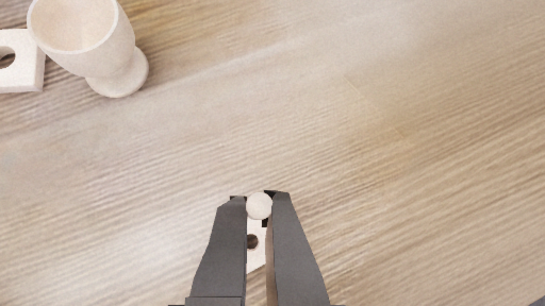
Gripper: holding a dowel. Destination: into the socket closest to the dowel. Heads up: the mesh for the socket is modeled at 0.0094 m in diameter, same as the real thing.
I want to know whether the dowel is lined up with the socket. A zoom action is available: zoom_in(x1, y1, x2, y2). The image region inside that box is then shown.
zoom_in(200, 150, 320, 270)
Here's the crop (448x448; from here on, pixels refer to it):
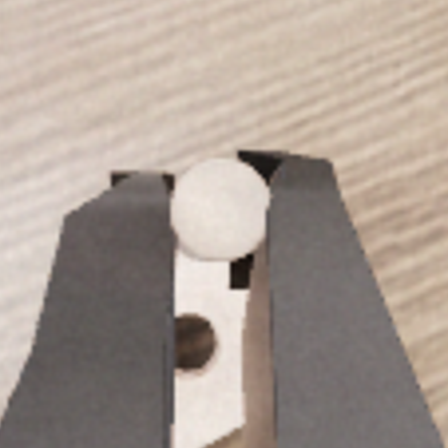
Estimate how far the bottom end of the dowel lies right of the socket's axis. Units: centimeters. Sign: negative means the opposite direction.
0.13
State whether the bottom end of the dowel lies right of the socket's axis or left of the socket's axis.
Right
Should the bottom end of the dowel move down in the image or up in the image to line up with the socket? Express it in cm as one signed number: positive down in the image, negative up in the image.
1.64
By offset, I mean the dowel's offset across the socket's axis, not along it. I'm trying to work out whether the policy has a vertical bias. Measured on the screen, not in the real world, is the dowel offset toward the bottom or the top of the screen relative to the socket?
Top
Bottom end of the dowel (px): [202, 226]
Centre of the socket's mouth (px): [188, 345]
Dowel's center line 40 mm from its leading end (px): [213, 208]
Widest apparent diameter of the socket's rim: 67 px
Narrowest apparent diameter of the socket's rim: 63 px
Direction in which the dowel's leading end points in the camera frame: [-0.08, 0.23, 0.97]
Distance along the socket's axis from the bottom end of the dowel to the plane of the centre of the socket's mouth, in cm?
Can't tell exactly from nearly end-on: roughly 3.30 to 5.20 cm. A look from the side would help.
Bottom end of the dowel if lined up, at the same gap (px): [190, 357]
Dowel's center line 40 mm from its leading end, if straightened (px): [210, 201]
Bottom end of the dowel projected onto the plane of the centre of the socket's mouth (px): [198, 239]
